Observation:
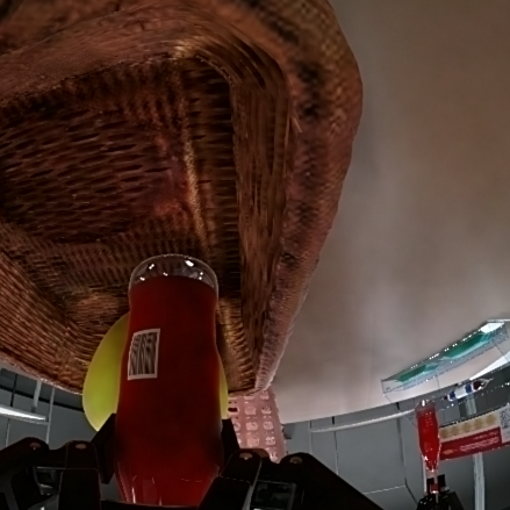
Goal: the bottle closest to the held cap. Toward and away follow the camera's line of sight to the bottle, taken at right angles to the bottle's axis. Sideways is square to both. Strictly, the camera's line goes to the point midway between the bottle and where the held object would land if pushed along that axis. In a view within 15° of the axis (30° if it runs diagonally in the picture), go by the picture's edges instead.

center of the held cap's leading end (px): (435,483)
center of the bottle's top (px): (432,476)
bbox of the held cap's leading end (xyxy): [430, 482, 441, 485]
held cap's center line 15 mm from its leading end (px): (435,490)
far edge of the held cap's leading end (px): (435,484)
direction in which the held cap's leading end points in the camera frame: [0.22, -0.72, 0.66]
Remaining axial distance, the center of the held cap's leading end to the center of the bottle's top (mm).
Hard to tell from this far: probably 0 to 49 mm. A closer look would help.
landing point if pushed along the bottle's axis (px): (435,476)
